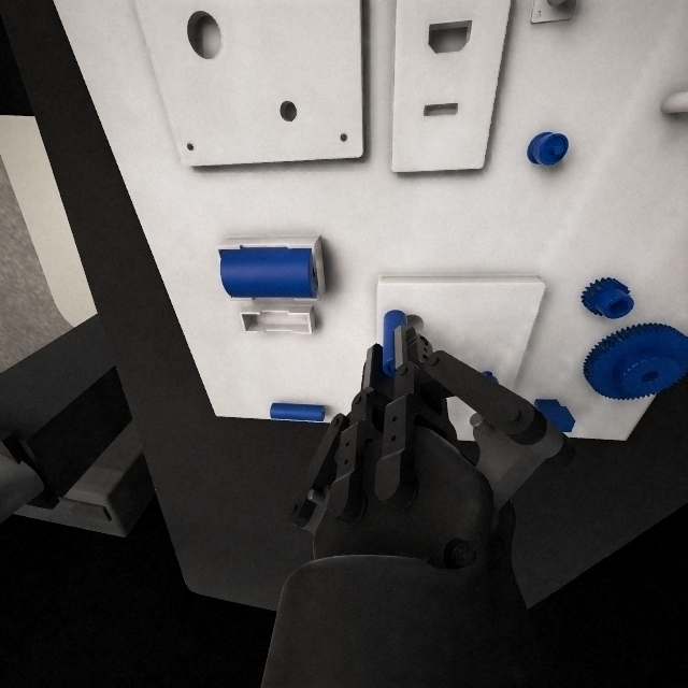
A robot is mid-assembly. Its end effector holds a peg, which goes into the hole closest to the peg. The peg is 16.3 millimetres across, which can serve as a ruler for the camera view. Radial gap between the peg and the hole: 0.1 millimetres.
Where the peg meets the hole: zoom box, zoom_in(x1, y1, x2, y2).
zoom_in(320, 270, 430, 380)
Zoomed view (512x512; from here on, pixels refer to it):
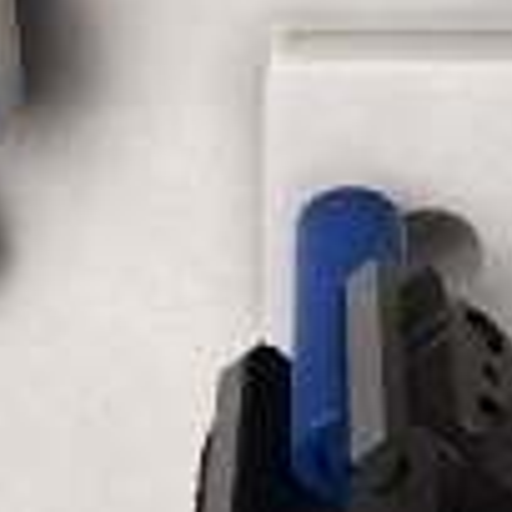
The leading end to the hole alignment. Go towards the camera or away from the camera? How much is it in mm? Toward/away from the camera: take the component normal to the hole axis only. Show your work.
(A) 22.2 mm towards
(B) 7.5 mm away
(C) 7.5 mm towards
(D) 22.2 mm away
Leading end at [348, 230], hole at [427, 258]
Gap along the axis ≈ 2.8 mm
Pushed straight in, it lands at [348, 221]
Its miss has a component of 43.0 px towards the camera
Scale that way ≈ 5.74 px/mm
Offset = 43.0 / 5.74 = 7.5 mm
Answer: B
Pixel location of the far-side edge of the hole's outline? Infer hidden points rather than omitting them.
[429, 305]
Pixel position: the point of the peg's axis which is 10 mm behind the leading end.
[350, 270]
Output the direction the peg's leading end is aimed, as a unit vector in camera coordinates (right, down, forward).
[0.10, -0.65, 0.75]
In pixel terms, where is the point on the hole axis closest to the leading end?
[427, 267]
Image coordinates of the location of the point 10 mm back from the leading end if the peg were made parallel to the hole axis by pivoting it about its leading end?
[349, 264]
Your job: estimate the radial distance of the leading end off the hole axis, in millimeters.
13.6
